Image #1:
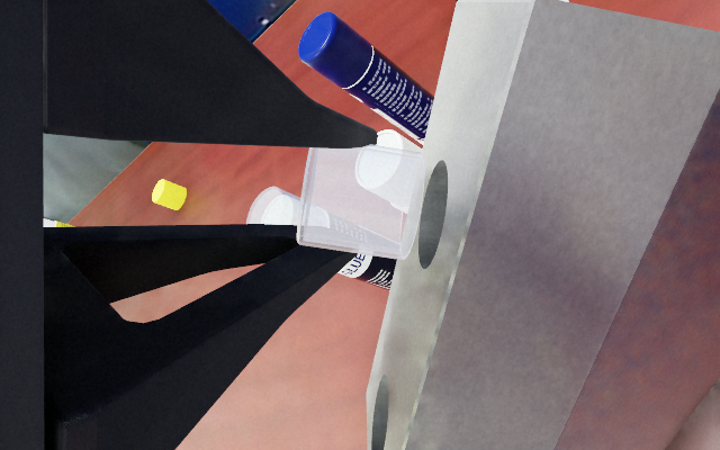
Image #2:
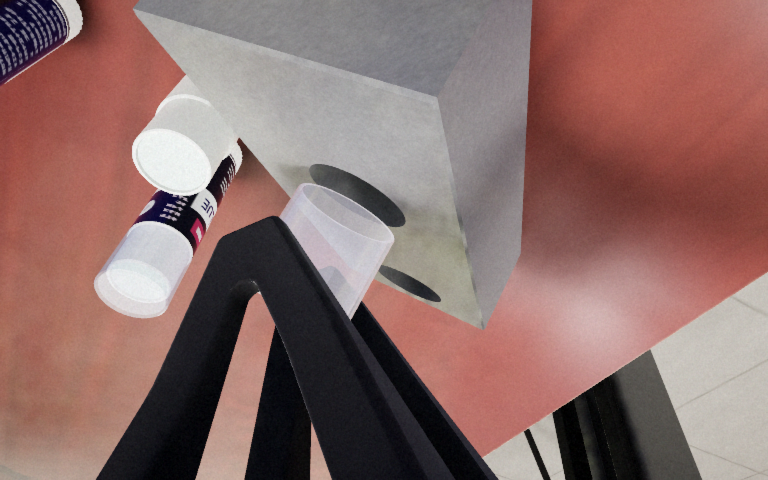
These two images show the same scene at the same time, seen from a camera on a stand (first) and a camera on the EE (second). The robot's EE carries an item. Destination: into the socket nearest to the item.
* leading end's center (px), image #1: (411, 206)
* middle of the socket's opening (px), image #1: (431, 214)
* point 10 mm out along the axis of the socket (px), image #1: (390, 207)
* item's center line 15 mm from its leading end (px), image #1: (347, 196)
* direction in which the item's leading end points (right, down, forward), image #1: [0.99, 0.15, 0.07]
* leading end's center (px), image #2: (346, 214)
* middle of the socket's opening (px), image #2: (356, 197)
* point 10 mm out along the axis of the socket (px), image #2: (335, 233)
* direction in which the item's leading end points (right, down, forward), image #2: [0.47, -0.85, 0.24]
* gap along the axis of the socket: 5 mm
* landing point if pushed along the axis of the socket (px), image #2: (357, 195)
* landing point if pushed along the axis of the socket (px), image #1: (433, 210)
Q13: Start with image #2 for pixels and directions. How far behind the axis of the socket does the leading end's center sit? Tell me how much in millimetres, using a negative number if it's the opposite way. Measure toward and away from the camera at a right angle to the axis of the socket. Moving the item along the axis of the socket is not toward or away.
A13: -2
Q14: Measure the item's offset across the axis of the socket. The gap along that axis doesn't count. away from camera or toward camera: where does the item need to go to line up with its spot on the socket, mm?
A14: away from camera, 2 mm
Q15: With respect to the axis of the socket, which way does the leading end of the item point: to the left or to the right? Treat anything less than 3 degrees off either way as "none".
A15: none
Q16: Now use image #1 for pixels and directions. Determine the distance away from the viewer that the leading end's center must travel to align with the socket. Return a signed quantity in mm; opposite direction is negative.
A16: 1
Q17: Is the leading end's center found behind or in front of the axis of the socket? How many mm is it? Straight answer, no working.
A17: in front, 1 mm
